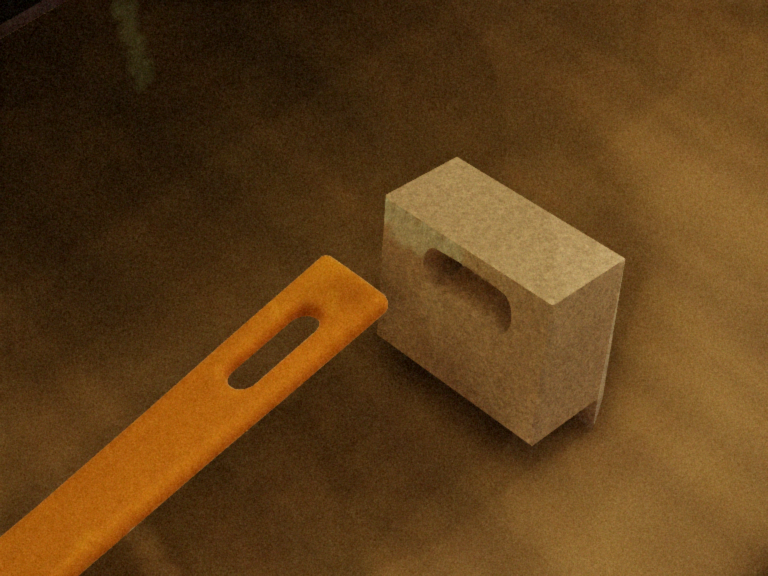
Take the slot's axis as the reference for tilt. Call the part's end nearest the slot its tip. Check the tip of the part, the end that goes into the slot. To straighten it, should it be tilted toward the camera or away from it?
Away from it

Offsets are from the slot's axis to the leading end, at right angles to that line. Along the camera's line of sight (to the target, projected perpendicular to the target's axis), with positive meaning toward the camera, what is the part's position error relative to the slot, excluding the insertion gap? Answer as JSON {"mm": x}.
{"mm": -11.6}

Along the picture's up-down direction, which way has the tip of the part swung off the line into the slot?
Upward

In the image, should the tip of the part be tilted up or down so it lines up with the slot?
down

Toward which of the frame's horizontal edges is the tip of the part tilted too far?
Toward the top edge

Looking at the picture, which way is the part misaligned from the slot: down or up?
Up

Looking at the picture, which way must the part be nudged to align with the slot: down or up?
Down
